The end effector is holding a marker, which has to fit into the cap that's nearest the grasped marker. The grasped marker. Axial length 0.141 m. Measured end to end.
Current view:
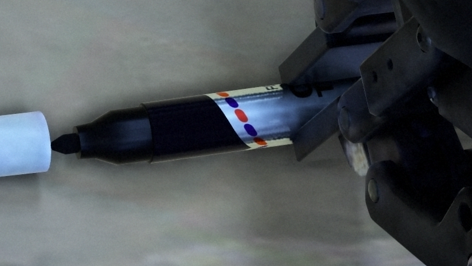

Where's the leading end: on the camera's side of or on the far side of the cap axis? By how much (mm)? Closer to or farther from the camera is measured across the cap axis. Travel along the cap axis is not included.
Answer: camera's side, 1.8 mm
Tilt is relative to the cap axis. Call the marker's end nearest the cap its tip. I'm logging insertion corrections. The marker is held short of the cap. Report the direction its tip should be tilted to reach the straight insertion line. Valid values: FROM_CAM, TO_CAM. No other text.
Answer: TO_CAM
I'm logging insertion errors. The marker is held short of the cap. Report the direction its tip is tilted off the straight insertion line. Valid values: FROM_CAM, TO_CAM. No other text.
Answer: FROM_CAM
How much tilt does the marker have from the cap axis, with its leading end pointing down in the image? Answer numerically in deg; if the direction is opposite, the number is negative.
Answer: 1
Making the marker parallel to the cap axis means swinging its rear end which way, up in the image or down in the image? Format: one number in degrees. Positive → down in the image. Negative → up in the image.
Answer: 1
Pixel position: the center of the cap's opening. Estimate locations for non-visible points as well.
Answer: [42, 141]
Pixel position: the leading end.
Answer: [50, 146]
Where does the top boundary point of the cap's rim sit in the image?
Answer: [38, 111]
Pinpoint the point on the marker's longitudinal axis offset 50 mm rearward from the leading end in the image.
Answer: [250, 119]
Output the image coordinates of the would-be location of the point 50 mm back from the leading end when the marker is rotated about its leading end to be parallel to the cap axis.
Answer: [246, 124]
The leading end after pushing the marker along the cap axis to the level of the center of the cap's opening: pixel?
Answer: [44, 147]
